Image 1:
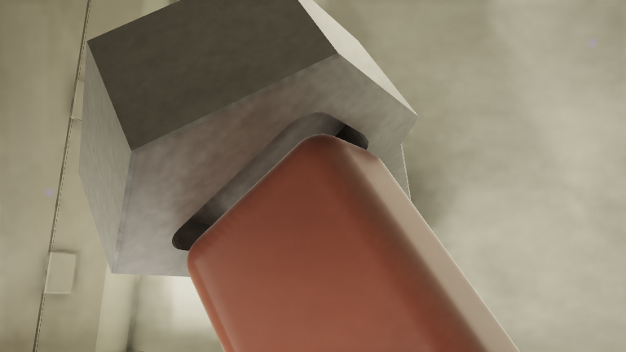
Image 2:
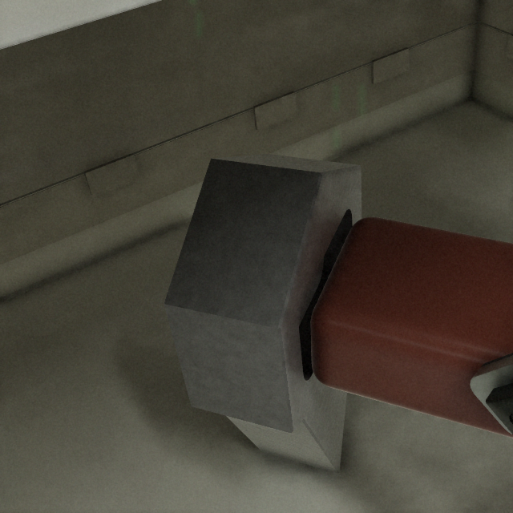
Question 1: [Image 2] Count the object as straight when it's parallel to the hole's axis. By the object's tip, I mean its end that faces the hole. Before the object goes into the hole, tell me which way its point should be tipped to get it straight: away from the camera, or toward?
Away
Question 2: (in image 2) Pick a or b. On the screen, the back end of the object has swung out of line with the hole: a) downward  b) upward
a
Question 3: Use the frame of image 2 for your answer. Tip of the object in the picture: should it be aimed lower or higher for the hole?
lower
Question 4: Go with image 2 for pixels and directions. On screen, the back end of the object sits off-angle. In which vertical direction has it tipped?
Down
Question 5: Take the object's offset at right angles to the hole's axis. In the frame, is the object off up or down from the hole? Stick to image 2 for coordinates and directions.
down
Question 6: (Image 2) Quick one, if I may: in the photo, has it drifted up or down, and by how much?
Down, 1 mm
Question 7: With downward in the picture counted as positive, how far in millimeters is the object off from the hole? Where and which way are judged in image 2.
+1 mm
